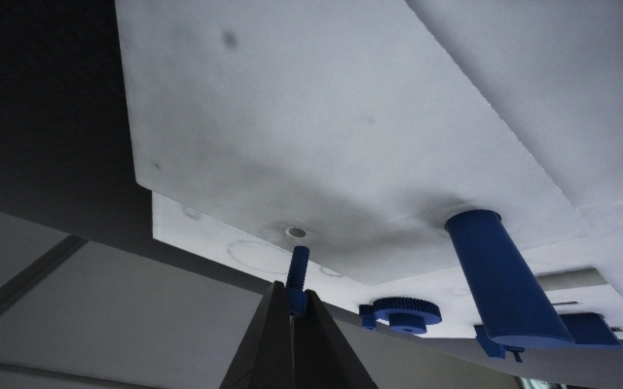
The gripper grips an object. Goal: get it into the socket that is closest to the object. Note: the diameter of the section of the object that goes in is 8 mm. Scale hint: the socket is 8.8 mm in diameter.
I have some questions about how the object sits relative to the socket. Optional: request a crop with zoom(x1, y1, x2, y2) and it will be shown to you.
zoom(240, 190, 370, 320)
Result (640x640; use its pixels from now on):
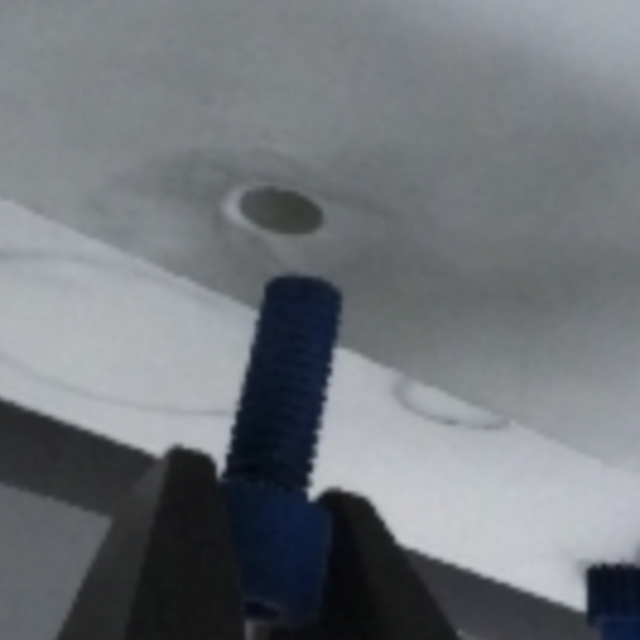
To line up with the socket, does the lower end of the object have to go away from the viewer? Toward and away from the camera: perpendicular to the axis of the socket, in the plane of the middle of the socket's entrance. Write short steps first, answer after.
Leading end at (304, 294), socket at (280, 213)
Gap along the axis ≈ 7.1 mm
Pushed straight in, it lands at (317, 233)
Its miss has a component of 11.5 px away from the viewer
Scale that way ≈ 4.78 px/mm
Offset = 11.5 / 4.78 = 2.4 mm
Final answer: No
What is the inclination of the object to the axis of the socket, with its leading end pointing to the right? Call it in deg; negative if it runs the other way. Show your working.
Leading end at (304, 294)
20 mm back along its center line: (261, 504)
If it were straight, that would be at (260, 504)
The difference has a component of 1.1 px to the right
At about 11.52 px/mm, that's 1.1 / 11.52 = 0.1 mm
Its rear end leans asin(0.1 / 20) = 0° that way
Final answer: 0
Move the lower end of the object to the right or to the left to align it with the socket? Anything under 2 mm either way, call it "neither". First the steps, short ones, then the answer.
Leading end at (304, 294), socket at (280, 213)
Gap along the axis ≈ 7.1 mm
Pushed straight in, it lands at (317, 233)
Its miss has a component of 40.5 px to the right
Scale that way ≈ 9.52 px/mm
Offset = 40.5 / 9.52 = 4.3 mm
Final answer: Left
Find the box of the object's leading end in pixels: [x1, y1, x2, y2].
[265, 274, 343, 312]
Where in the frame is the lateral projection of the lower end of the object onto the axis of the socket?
(265, 274)
